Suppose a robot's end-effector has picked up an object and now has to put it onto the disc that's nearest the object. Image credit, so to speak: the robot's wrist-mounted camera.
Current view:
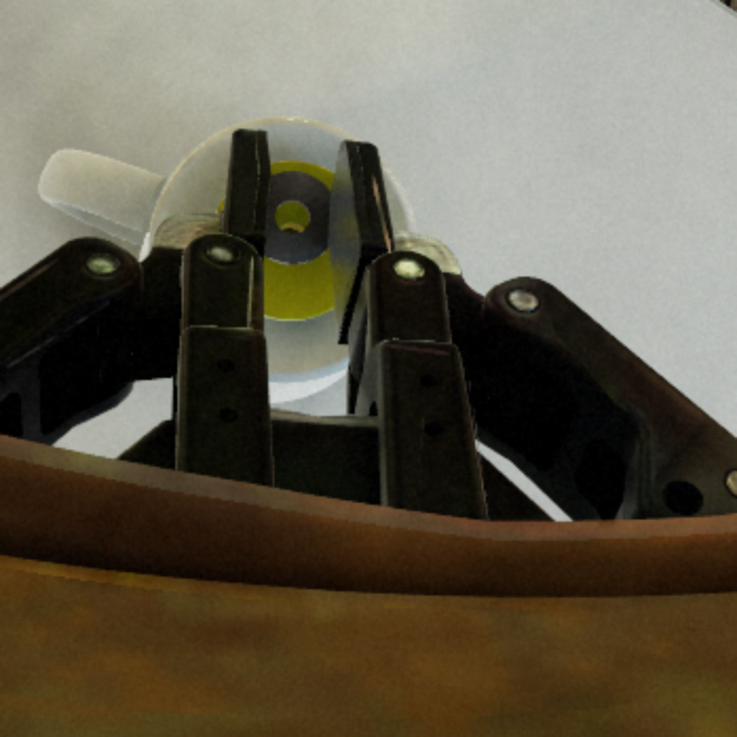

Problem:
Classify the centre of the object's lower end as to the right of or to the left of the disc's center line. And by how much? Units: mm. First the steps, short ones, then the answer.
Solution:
Leading end at [291, 218], disc at [292, 239]
Gap along the axis ≈ 24.1 mm
Pushed straight on, it lands at [284, 231]
Its miss has a component of 8.5 px to the left
Scale that way ≈ 4.47 px/mm
Offset = 8.5 / 4.47 = 1.9 mm
Answer: Left, 1.9 mm

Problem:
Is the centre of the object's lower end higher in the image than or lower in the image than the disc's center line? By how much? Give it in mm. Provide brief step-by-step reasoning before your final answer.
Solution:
Leading end at [291, 218], disc at [292, 239]
Gap along the axis ≈ 24.1 mm
Pushed straight on, it lands at [284, 231]
Its miss has a component of 7.6 px toward the top of the picture
Scale that way ≈ 4.41 px/mm
Offset = 7.6 / 4.41 = 1.7 mm
Answer: Higher, 1.7 mm

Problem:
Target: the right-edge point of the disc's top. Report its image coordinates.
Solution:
[373, 239]

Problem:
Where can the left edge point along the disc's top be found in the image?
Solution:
[211, 238]

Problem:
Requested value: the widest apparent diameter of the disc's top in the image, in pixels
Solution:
162 px

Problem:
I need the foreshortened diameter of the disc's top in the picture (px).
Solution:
158 px
